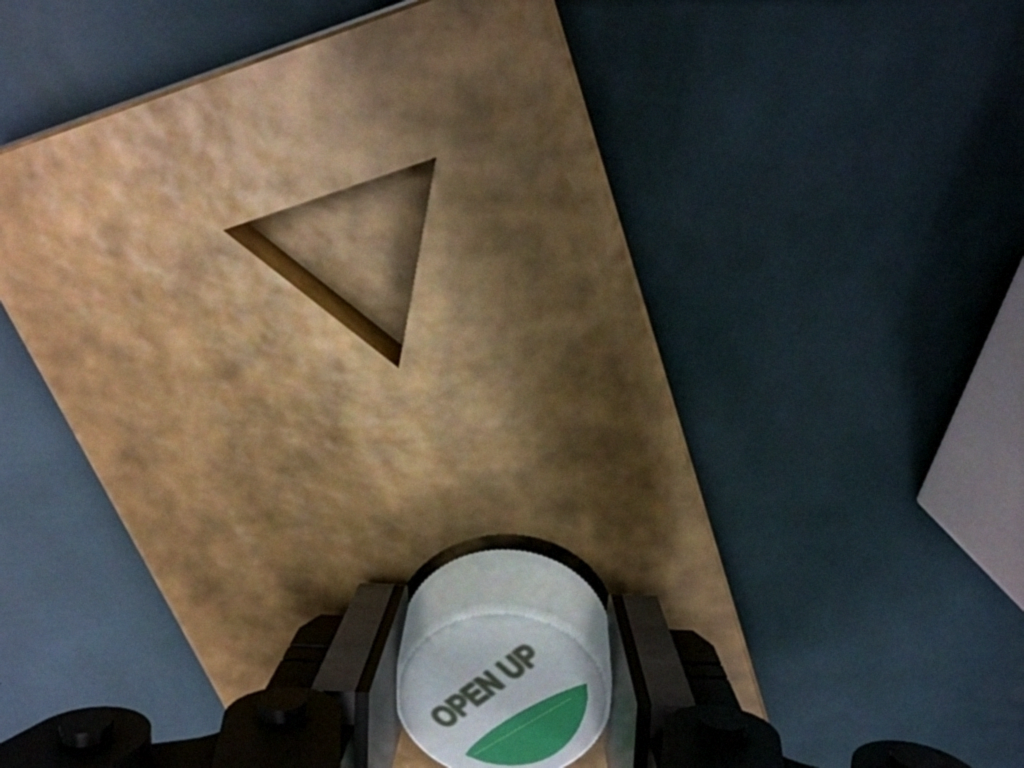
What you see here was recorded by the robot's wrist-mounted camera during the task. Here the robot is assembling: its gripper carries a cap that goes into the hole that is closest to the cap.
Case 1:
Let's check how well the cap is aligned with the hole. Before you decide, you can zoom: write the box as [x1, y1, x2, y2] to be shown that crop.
[260, 348, 680, 768]
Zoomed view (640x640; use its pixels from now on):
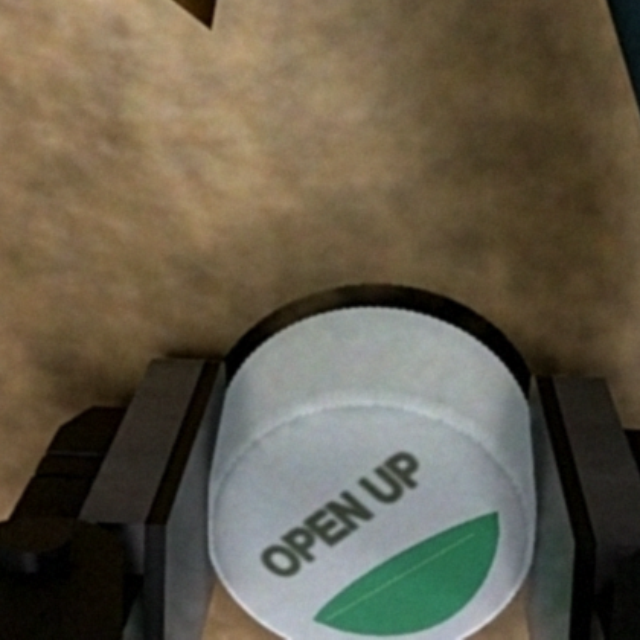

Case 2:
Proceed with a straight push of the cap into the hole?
Not yet. Tilt the cap's tail end 4° right, pivoting on its leading end. Then guide it straight in.
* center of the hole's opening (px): (372, 429)
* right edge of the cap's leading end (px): (534, 440)
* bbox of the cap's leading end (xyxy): [218, 306, 533, 564]
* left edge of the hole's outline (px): (204, 435)
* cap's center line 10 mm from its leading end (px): (370, 507)
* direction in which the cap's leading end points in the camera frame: [0.04, -0.40, 0.92]

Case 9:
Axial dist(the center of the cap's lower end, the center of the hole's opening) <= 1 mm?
yes
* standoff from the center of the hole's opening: 1.0 mm
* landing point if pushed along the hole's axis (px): (375, 434)
